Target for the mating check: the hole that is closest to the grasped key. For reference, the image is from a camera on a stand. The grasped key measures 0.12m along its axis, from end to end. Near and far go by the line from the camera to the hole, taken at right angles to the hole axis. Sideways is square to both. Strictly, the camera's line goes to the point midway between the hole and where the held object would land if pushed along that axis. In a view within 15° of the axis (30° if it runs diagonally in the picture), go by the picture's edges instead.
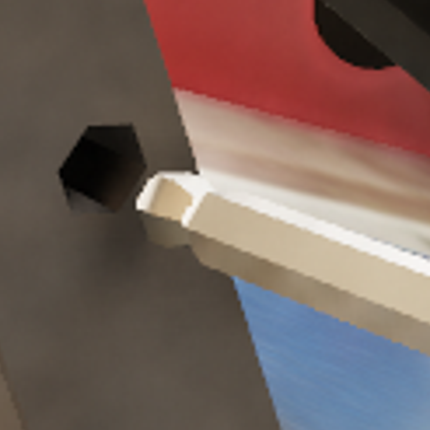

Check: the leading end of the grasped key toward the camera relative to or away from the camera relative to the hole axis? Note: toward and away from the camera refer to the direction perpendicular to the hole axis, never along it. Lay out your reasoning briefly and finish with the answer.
Leading end at [157, 202], hole at [102, 169]
Gap along the axis ≈ 1.3 mm
Pushed straight in, it lands at [146, 196]
Its miss has a component of 51.2 px away from the camera
Scale that way ≈ 11.22 px/mm
Offset = 51.2 / 11.22 = 4.6 mm
Final answer: Away
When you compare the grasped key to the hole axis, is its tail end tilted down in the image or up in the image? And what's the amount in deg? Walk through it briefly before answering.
Leading end at [157, 202]
20 mm back along its center line: [334, 270]
If it were straight, that would be at [337, 292]
The difference has a component of 18.7 px up in the image
At about 15.55 px/mm, that's 18.7 / 15.55 = 1.2 mm
Its tail end leans asin(1.2 / 20) = 3° that way, so its leading end points down in the image
Final answer: 3° up
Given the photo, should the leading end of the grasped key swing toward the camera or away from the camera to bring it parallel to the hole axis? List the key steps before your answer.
If it were straight, the grasped key would be seen about 40° from end-on
It's seen about 38° from end-on
Its tail end leans 40 - 38 = 2° toward the camera, so its leading end points away from the camera
Final answer: Toward
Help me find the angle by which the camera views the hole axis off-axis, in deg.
39
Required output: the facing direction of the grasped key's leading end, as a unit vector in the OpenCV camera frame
[-0.59, -0.20, 0.78]
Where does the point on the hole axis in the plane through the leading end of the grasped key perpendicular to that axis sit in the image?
[113, 175]
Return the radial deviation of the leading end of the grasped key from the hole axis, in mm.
4.6
